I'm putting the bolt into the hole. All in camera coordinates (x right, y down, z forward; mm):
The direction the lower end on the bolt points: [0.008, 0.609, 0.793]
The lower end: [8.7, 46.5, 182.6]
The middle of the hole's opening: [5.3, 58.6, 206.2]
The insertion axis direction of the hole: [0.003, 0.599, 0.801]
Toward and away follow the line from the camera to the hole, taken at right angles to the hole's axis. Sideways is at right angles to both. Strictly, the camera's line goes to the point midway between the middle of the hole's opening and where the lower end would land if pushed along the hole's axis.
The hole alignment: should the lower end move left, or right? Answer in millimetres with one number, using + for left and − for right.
4
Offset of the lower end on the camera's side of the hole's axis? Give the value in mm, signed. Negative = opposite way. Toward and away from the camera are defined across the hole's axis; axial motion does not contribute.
4
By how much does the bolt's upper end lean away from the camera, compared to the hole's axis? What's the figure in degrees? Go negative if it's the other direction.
1
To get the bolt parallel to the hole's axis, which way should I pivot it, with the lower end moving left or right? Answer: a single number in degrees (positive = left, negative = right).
0
